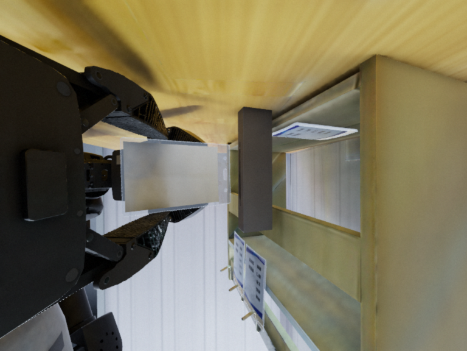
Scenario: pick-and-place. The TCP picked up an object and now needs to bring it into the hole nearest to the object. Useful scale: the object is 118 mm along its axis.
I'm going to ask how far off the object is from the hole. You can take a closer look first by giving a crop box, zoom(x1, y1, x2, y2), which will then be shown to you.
zoom(40, 70, 270, 300)
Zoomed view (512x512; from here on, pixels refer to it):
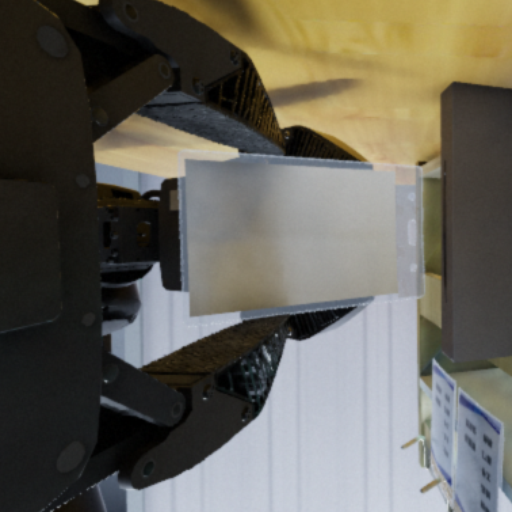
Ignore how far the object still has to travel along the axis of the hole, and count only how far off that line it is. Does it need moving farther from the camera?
Yes.
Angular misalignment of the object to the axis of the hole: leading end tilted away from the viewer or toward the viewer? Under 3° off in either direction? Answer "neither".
away
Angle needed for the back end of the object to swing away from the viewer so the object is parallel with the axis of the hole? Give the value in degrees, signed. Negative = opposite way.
12
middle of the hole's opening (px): [444, 231]
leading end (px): [423, 231]
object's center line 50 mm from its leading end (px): [338, 234]
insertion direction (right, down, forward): [0.95, -0.01, 0.32]
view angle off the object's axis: 60°
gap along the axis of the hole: 21.0 mm
